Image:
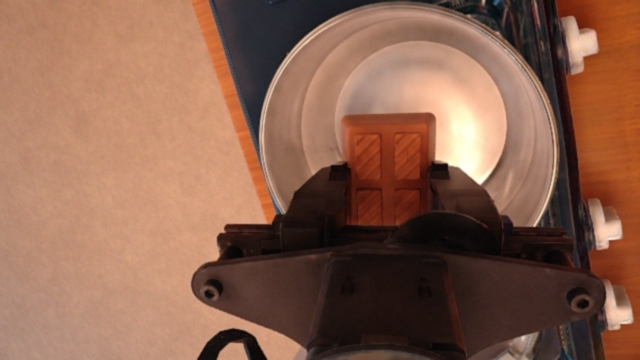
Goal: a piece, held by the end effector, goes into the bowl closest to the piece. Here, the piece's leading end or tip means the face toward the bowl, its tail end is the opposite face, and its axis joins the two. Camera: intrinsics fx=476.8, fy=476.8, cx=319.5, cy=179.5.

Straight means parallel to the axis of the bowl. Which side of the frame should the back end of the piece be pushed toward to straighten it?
Left
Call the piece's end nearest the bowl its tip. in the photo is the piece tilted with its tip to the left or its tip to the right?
left
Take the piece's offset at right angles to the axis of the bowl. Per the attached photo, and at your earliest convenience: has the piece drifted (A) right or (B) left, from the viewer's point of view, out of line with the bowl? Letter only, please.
A
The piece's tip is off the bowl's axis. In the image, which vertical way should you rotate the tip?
Up
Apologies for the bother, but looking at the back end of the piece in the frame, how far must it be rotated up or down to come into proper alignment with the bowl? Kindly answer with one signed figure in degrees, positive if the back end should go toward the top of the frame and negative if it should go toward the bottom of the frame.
-3.9°
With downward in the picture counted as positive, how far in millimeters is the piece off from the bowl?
+13.6 mm
